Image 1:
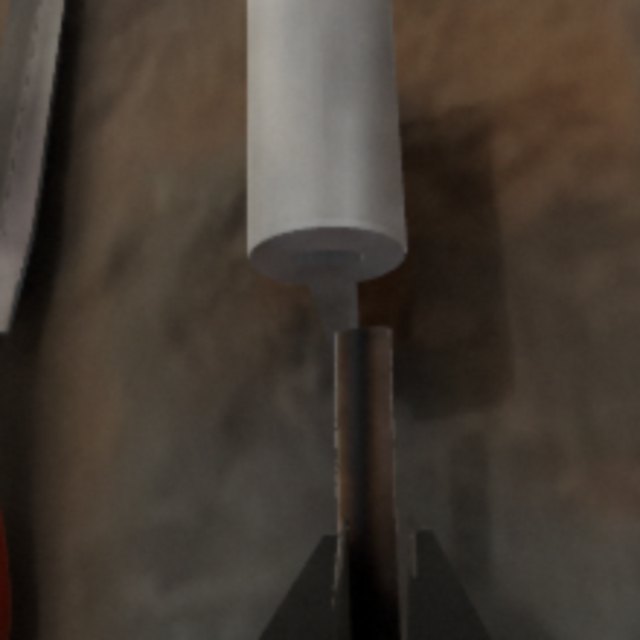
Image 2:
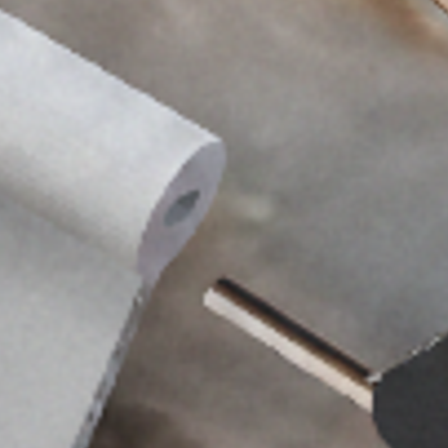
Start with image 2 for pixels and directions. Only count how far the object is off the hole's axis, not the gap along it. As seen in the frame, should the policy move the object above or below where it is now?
Above
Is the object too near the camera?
No
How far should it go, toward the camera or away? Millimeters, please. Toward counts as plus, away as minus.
+5 mm
